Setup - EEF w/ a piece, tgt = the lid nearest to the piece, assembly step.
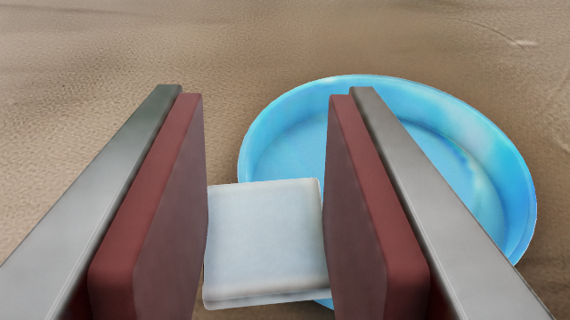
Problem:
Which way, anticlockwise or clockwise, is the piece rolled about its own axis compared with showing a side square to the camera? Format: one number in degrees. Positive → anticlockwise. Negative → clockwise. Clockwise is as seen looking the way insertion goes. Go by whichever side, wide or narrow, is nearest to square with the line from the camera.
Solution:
+3
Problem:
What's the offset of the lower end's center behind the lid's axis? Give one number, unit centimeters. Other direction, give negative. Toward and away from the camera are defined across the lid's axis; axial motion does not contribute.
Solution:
-3.83
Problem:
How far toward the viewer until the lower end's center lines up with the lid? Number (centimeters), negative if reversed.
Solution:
-3.83
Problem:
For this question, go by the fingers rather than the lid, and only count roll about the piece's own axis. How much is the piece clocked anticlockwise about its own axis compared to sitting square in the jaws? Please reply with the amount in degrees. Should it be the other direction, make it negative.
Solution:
+4
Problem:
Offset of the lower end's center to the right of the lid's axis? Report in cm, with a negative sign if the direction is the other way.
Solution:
-1.96
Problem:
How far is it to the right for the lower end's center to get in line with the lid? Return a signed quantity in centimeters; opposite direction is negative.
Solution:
+1.96
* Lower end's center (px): (266, 243)
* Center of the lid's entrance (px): (384, 165)
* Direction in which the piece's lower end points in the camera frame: [-0.02, 0.67, 0.74]
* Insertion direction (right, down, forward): [-0.03, 0.67, 0.75]
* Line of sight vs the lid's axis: 43 degrees
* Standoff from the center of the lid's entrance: 1.94 cm
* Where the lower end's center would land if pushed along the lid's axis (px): (266, 299)
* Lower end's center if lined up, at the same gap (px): (400, 103)
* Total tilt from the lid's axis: 0 degrees
